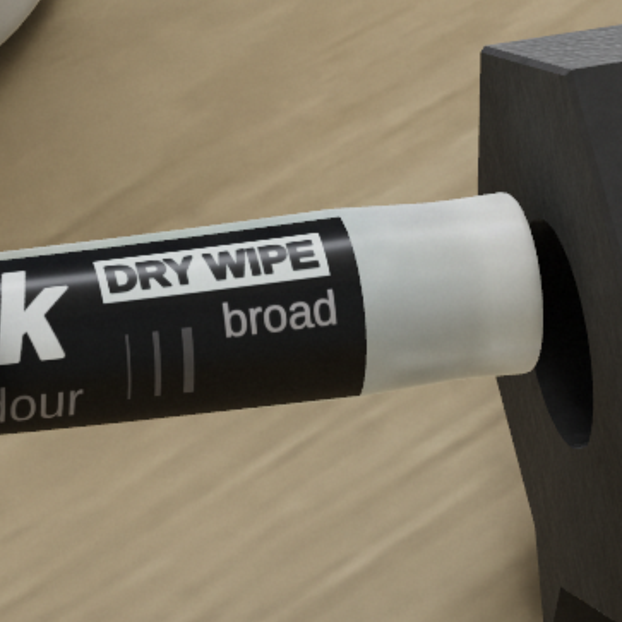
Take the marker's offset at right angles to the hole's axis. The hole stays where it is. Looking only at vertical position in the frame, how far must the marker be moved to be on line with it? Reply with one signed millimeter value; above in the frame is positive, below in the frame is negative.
-5.8 mm
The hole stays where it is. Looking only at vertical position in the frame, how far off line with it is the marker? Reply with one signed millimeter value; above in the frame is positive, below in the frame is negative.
+5.8 mm
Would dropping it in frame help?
Yes
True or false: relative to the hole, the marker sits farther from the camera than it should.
False
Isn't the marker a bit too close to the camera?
Yes
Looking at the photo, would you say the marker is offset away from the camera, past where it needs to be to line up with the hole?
No
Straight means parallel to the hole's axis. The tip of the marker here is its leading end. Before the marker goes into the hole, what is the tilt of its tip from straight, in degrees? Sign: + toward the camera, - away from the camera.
-2°
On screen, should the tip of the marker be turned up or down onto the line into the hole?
up
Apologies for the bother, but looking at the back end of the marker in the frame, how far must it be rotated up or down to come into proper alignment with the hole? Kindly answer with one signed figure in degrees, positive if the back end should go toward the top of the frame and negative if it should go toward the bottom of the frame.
-3°
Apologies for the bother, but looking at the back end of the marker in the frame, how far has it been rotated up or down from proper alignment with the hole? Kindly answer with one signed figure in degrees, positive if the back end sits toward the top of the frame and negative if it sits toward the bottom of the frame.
+3°
